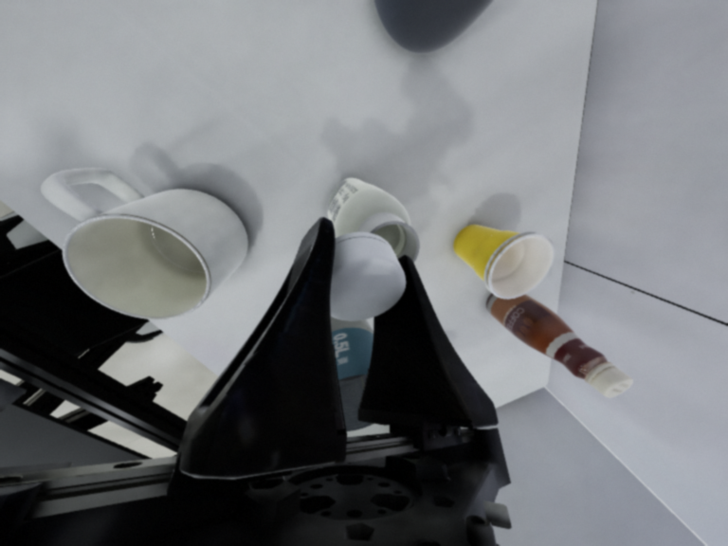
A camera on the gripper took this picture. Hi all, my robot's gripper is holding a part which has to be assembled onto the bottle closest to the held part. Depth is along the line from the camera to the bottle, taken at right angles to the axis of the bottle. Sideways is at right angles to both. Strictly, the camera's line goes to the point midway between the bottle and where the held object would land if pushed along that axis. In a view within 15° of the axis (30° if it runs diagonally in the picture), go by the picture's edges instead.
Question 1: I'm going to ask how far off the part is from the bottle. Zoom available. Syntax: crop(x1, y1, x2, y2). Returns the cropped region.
crop(230, 130, 440, 340)
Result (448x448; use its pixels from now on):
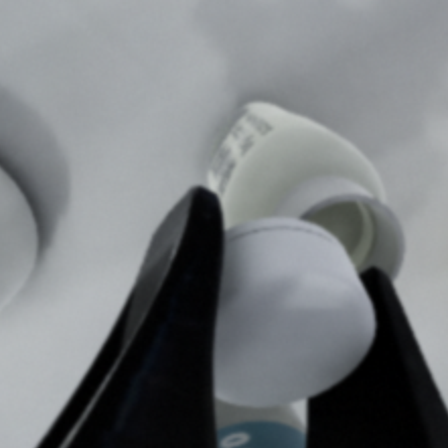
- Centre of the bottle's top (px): (344, 258)
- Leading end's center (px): (267, 293)
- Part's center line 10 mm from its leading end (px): (276, 323)
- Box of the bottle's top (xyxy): [280, 194, 405, 315]
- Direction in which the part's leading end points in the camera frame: [-0.22, -0.66, 0.72]
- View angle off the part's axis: 42°
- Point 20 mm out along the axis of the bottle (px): (372, 291)
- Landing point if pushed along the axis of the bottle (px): (258, 268)
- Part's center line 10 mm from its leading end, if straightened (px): (275, 314)

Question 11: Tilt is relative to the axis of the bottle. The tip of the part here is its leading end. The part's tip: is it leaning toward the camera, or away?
toward

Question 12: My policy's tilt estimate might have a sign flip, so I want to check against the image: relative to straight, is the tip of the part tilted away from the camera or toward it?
The tip is tilted toward the camera.
